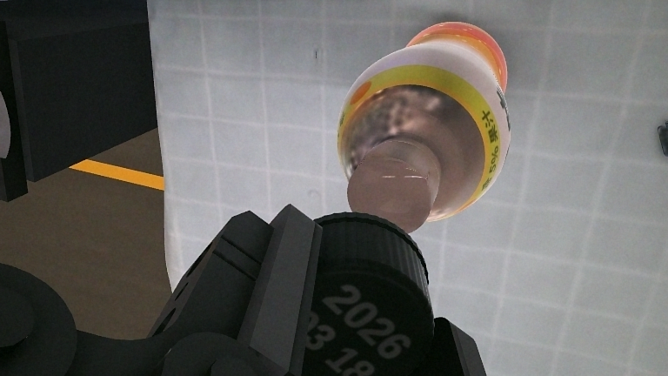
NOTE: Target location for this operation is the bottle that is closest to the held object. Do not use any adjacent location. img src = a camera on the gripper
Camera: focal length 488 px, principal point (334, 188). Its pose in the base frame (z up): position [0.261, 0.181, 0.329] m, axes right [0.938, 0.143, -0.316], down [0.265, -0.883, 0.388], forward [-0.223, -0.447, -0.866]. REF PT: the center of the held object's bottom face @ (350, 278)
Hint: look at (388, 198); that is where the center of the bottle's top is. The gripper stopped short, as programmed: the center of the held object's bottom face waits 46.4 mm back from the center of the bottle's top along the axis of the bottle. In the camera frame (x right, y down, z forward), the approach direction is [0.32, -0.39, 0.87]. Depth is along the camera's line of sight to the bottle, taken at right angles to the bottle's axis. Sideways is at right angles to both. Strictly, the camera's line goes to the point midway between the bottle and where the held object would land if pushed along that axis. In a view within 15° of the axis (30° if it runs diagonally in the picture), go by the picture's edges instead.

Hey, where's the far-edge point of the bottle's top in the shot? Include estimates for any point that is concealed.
(370, 230)
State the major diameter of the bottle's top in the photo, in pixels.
87 px
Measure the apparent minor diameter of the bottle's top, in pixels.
77 px
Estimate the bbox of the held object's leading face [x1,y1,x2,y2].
[275, 210, 427, 338]
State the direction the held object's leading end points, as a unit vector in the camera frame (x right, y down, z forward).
[0.04, -0.41, 0.91]
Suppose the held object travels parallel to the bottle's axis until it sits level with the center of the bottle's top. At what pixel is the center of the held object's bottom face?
(397, 188)
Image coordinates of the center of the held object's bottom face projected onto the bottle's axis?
(338, 289)
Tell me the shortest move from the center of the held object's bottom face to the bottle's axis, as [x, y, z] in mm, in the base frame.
[-2.0, -3.6, 0.0]
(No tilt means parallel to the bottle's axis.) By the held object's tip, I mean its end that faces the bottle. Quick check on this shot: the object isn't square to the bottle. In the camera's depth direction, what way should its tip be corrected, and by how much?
Toward the camera, 7°
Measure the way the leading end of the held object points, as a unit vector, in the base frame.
[-0.28, -0.05, -0.96]
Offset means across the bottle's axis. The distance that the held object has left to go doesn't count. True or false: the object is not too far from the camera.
True
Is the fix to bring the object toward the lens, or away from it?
Away from the lens, 4.0 mm.
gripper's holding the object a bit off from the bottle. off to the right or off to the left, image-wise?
to the right
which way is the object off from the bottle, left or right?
right
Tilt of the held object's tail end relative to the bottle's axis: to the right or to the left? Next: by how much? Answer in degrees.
right, 15°
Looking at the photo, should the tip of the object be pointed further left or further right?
It should be pointed further right.
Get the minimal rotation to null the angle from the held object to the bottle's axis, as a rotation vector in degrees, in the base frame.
[3, -16, 0]
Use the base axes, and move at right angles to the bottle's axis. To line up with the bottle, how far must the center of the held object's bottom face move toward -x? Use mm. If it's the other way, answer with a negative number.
2.0
